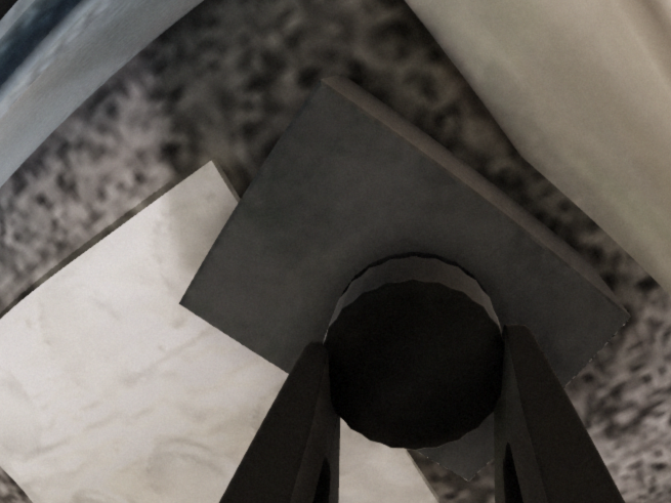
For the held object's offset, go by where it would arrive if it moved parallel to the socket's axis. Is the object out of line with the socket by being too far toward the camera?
Yes
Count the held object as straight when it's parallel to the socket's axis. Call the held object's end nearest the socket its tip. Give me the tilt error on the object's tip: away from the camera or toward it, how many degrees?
Away from the camera, 4°
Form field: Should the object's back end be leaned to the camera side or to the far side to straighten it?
The back end should be leaned 4° to the far side.
